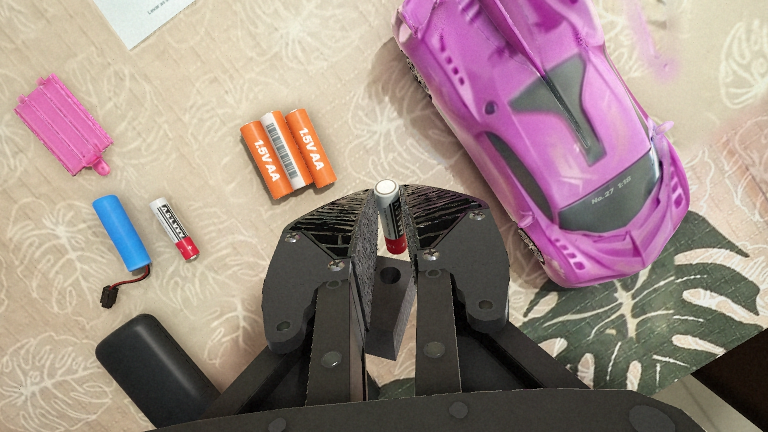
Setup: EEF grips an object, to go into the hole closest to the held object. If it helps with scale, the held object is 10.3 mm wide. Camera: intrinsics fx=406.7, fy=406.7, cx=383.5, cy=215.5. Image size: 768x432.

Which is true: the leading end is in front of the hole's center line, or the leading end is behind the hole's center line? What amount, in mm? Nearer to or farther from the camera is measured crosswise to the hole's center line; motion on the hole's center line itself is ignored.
In front, 3.2 mm
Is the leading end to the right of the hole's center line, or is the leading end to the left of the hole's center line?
Right
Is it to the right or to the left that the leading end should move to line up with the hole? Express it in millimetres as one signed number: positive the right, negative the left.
-5.0
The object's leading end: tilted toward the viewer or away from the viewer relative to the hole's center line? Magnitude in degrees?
Away, 5 degrees
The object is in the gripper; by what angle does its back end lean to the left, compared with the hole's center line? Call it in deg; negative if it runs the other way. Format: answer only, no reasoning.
4
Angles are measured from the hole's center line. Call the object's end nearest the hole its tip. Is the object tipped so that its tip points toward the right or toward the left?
Its tip points toward the right.
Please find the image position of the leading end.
x=397, y=248
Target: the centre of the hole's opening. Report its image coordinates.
x=390, y=275
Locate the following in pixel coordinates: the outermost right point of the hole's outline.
x=400, y=274
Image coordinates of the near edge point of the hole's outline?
x=390, y=284
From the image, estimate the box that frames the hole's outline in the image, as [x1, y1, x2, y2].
[379, 266, 400, 284]
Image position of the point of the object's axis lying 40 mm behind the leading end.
x=387, y=193
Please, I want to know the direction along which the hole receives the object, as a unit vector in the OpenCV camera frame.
[0.07, 0.71, 0.70]
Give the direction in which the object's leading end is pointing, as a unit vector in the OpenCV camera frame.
[0.13, 0.63, 0.76]
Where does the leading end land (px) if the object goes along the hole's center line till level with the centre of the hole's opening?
x=399, y=279
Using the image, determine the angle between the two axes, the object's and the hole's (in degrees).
7 degrees
